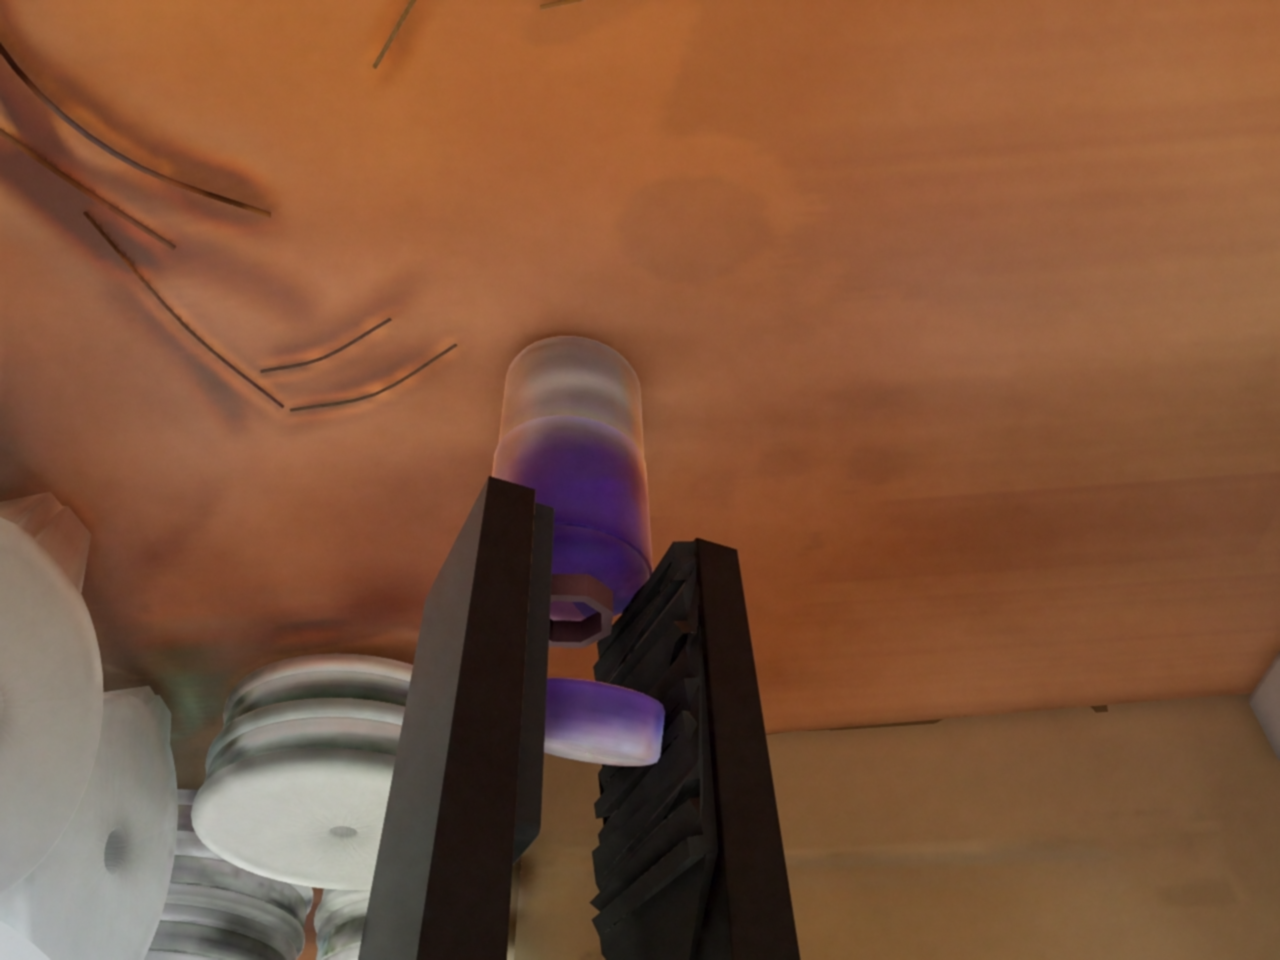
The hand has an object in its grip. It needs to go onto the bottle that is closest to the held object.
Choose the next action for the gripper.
Swing the object's back end 8.1 deg to the right and 19.4 deg toward the viewer, pivoting on its leading end. Move the object 0.39 cm to the left and 1.00 cm away from the viewer. Then slide it straight on.
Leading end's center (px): (596, 694)
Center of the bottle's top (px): (567, 622)
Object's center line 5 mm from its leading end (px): (590, 735)
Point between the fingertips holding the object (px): (578, 580)
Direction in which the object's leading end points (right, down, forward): [0.13, -0.90, 0.41]
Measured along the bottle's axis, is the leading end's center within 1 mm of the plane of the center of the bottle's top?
No
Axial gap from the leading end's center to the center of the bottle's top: 1.79 cm
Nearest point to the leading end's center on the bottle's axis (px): (564, 735)
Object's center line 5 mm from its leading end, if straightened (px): (596, 730)
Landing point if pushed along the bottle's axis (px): (596, 579)
